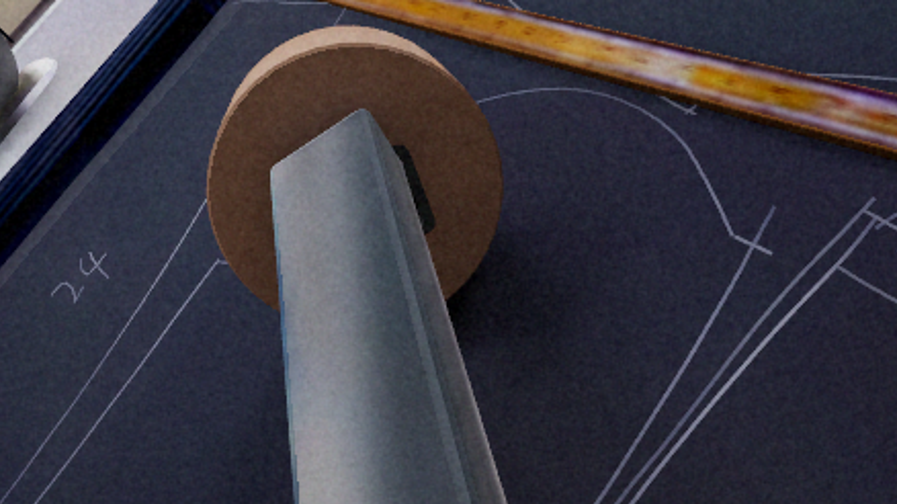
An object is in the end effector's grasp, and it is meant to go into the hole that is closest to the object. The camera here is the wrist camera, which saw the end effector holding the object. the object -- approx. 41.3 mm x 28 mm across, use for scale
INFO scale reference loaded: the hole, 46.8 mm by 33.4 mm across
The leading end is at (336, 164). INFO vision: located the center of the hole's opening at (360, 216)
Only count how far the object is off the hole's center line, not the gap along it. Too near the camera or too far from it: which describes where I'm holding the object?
Too near the camera.

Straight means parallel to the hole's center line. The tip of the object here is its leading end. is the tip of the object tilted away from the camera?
no

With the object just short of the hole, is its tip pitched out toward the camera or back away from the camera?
Out toward the camera

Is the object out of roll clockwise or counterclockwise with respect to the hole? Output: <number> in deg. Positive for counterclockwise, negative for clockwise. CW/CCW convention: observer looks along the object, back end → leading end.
9

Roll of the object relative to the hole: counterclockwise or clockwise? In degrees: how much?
counterclockwise, 9°

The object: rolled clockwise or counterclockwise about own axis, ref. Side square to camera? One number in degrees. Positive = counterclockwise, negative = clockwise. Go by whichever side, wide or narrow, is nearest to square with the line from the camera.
25

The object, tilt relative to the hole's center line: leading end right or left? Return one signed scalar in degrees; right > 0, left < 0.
-1
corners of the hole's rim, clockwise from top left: (290, 205), (397, 153), (426, 226), (329, 270)
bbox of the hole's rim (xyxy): [290, 153, 426, 270]
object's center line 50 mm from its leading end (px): (355, 263)
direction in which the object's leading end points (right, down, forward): [-0.18, -0.83, 0.53]
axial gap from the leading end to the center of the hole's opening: 11.7 mm
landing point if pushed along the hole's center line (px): (335, 153)
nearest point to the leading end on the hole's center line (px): (363, 228)
